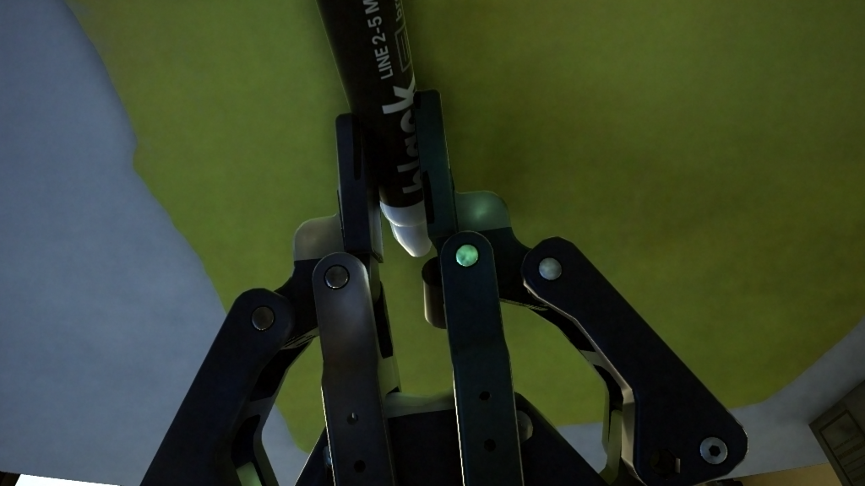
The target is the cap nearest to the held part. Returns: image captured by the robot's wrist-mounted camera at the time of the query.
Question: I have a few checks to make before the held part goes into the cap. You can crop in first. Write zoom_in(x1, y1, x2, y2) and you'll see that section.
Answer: zoom_in(290, 110, 510, 330)
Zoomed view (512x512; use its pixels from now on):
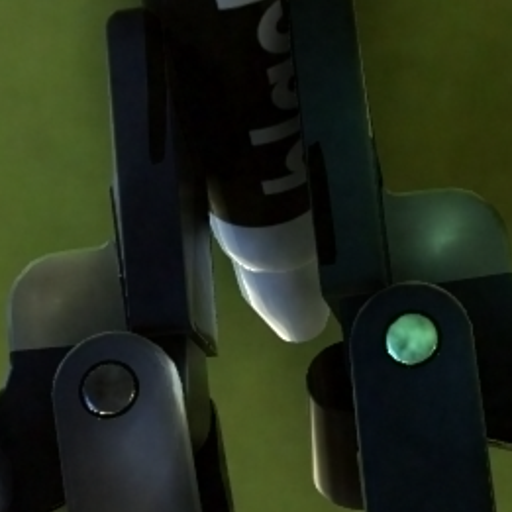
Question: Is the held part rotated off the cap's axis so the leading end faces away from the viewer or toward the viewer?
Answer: away
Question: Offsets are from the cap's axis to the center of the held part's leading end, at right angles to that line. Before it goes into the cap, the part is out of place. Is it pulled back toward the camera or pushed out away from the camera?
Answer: Pushed out
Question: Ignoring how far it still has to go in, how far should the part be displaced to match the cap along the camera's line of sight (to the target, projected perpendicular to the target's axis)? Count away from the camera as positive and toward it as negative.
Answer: -2.3 mm
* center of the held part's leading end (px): [300, 321]
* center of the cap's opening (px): [353, 375]
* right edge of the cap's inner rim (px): [400, 368]
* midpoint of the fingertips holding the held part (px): [230, 19]
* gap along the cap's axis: 11.5 mm
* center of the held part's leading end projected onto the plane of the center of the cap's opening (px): [309, 371]
